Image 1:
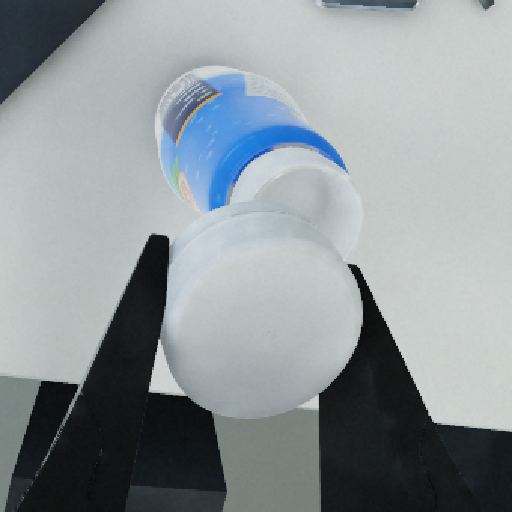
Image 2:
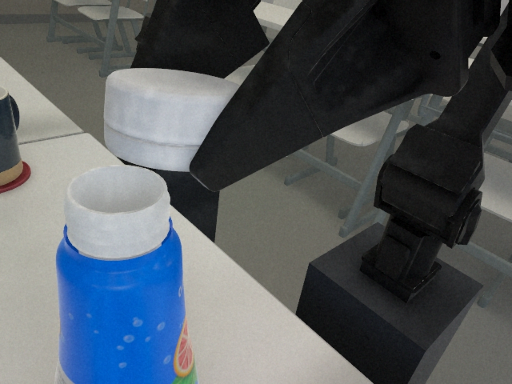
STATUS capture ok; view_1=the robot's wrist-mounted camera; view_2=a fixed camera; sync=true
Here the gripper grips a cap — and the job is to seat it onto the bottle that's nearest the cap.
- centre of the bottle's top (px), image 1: (305, 223)
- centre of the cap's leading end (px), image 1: (246, 284)
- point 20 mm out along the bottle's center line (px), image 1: (328, 248)
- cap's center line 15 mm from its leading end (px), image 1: (263, 321)
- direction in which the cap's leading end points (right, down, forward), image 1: [-0.27, -0.29, 0.92]
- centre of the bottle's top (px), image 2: (118, 187)
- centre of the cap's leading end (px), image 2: (175, 147)
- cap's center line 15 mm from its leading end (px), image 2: (179, 98)
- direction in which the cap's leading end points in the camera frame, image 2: [-0.14, 0.90, 0.41]
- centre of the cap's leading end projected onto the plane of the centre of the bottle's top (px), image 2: (174, 201)
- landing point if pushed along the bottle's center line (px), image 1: (233, 254)
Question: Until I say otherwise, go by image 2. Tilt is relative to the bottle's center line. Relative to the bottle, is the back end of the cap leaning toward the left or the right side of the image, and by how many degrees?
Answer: Toward the right side, 2 degrees
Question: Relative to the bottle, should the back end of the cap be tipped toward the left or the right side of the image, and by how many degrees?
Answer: Toward the left side, 2 degrees
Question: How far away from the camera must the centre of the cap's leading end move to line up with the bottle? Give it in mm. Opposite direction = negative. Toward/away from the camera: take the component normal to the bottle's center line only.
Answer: 8.8
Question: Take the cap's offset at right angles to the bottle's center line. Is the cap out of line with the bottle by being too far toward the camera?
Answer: Yes
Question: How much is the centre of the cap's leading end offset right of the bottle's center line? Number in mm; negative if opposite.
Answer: 18.1
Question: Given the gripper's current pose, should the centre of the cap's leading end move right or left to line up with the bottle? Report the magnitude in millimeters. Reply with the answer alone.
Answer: 18.1 mm left
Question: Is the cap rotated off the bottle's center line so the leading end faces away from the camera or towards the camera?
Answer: towards
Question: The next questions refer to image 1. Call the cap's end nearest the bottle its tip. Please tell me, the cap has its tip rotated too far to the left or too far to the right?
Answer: Too far to the left.
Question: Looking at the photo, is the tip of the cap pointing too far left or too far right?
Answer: It's pointing too far left.
